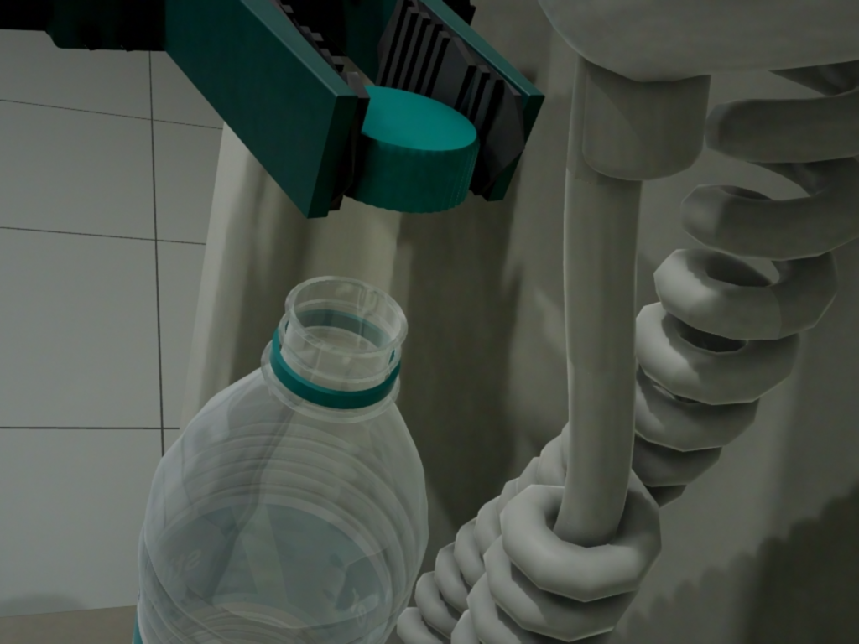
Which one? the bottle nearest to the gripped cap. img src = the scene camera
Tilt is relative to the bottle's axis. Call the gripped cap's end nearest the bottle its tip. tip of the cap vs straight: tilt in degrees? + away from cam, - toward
-3°
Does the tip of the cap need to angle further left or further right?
Further left
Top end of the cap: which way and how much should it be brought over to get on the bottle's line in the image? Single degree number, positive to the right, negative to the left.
3°
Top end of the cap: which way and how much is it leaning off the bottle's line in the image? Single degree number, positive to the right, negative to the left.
-3°
